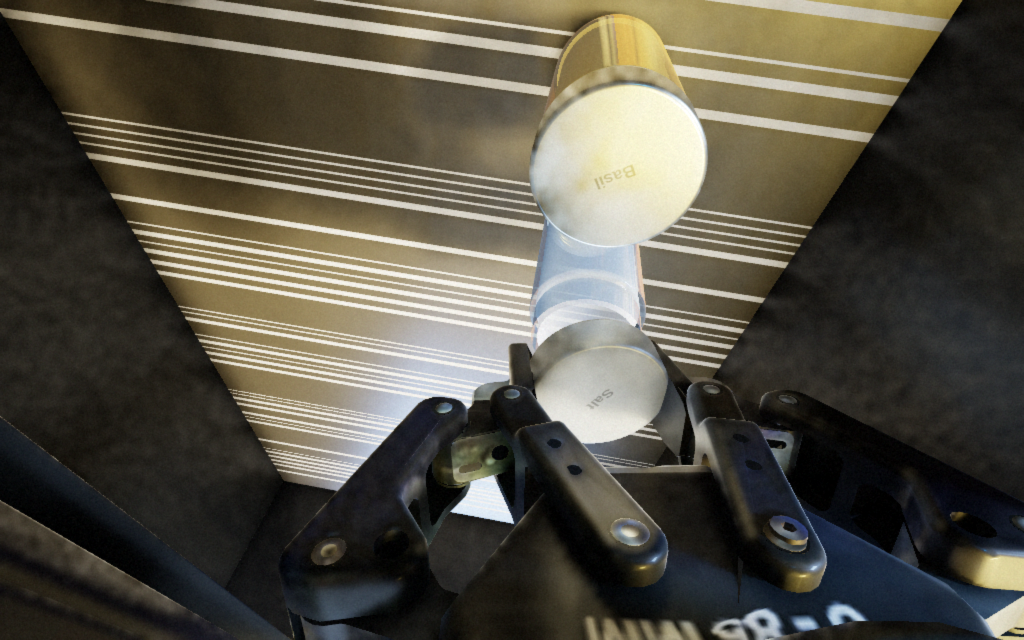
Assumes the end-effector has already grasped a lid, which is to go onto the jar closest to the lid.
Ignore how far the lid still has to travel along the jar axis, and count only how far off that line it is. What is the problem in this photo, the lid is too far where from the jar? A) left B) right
B
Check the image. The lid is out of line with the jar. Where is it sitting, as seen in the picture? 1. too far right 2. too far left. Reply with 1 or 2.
1
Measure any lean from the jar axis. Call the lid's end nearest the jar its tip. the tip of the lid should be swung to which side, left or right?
right
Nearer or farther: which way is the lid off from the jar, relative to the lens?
Farther
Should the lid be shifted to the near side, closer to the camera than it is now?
Yes
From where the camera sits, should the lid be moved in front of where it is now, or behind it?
in front
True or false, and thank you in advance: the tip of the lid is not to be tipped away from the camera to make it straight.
True
